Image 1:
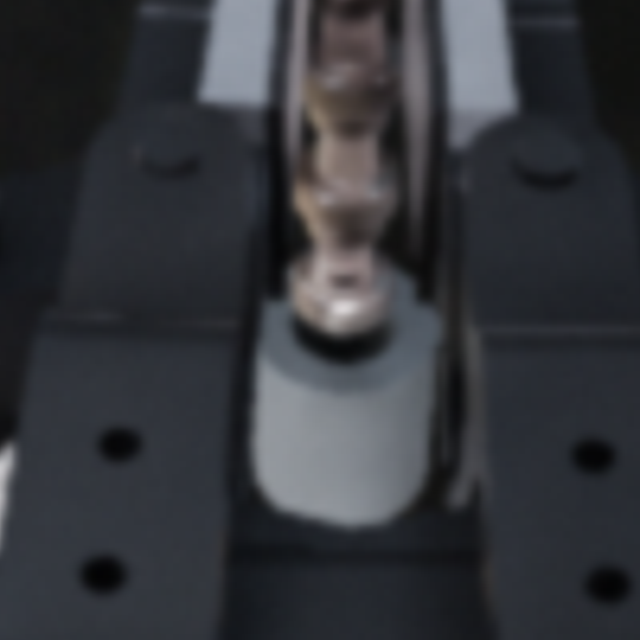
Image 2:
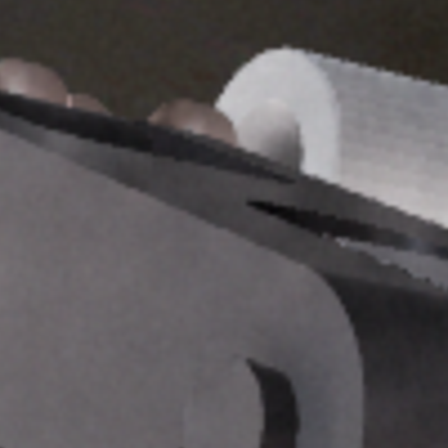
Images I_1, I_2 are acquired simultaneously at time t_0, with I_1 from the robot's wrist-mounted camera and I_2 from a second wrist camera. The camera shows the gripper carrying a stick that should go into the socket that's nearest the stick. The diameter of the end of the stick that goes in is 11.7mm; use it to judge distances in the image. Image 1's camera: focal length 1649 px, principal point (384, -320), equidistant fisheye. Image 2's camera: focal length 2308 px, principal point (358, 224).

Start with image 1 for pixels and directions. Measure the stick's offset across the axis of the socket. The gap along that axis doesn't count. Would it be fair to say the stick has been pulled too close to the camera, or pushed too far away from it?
pulled

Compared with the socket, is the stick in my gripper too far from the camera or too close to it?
It's too close to the camera.

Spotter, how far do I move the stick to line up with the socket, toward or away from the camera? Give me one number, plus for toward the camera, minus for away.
-2 mm
